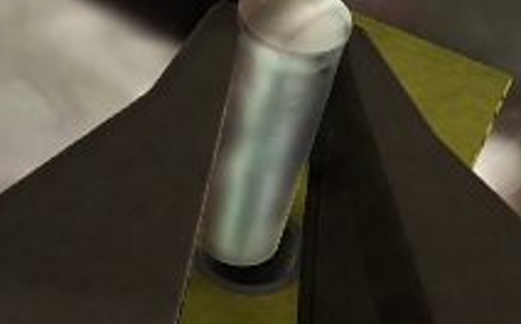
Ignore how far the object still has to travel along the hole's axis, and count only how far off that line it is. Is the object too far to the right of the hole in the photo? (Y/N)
N
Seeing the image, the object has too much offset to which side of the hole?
The left
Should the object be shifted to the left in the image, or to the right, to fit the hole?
It should be shifted to the right.
